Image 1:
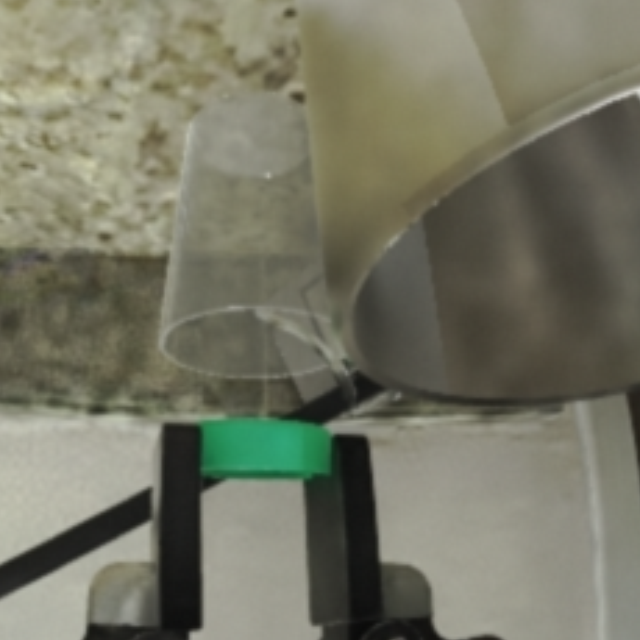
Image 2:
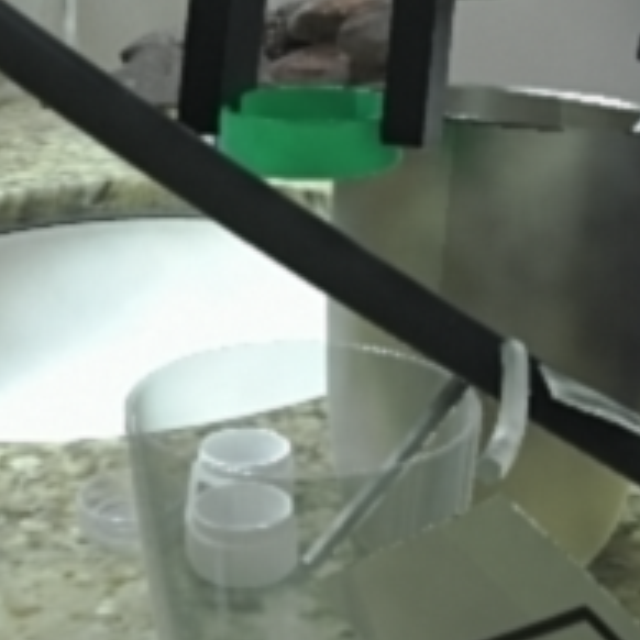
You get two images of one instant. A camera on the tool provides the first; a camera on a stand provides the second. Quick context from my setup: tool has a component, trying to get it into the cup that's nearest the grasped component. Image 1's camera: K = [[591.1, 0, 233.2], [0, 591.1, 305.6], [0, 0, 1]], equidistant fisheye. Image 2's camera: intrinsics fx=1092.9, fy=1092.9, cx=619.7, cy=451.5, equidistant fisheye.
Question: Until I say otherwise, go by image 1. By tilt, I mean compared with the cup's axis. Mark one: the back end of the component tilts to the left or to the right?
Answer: left

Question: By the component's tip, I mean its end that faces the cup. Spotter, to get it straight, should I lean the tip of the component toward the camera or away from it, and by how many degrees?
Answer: Away from the camera, 5°

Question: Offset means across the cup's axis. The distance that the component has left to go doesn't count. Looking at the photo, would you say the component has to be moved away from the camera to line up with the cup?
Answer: Yes

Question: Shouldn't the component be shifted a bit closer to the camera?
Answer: No
